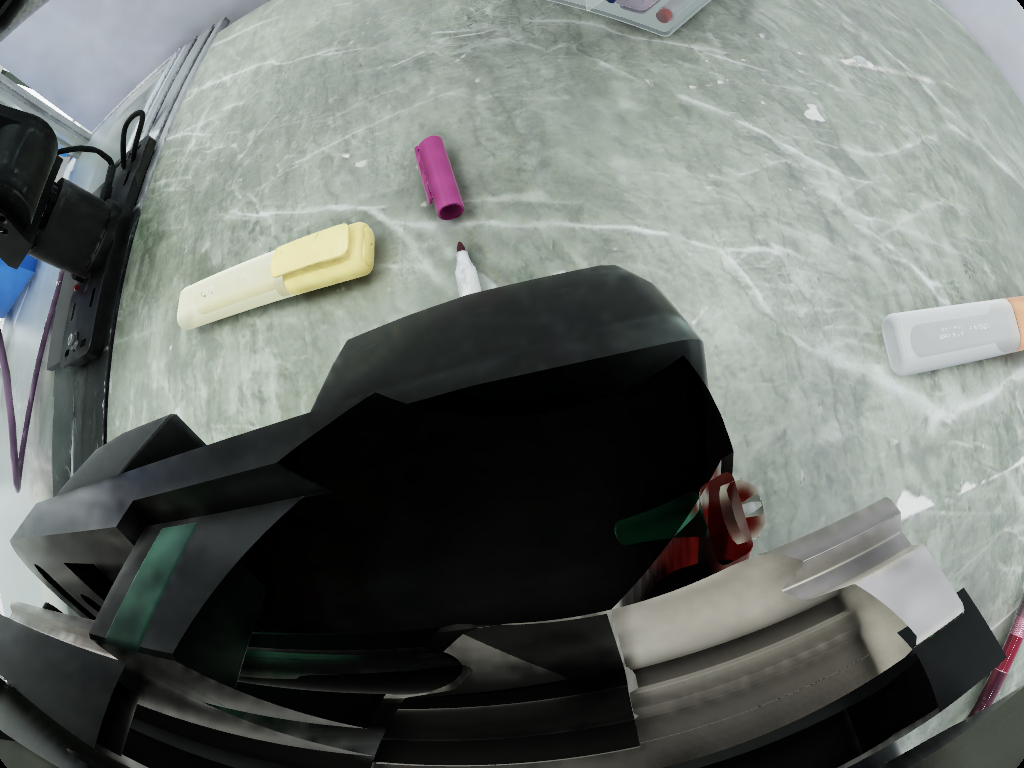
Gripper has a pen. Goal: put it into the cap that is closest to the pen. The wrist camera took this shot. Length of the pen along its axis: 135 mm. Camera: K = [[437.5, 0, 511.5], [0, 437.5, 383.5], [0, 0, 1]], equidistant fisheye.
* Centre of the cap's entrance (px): (451, 211)
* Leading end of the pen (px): (459, 242)
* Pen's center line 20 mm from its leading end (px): (468, 285)
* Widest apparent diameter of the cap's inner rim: 24 px
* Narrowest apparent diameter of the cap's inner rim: 14 px
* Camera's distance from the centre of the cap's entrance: 17.7 cm
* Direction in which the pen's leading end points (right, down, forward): [-0.22, -0.93, 0.28]
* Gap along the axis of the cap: 13.0 mm
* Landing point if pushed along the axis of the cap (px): (451, 216)

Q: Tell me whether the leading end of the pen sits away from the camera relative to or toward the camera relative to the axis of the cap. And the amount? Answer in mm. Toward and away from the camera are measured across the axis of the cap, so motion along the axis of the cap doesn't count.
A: Away, 3.1 mm

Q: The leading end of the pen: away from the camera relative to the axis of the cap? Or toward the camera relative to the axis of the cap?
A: Away

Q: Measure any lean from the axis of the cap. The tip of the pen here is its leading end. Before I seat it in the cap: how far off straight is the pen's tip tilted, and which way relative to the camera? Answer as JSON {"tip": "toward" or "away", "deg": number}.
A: {"tip": "away", "deg": 3}

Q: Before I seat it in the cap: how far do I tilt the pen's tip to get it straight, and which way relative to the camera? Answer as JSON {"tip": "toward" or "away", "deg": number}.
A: {"tip": "toward", "deg": 3}

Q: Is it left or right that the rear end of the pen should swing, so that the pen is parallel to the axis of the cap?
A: Right
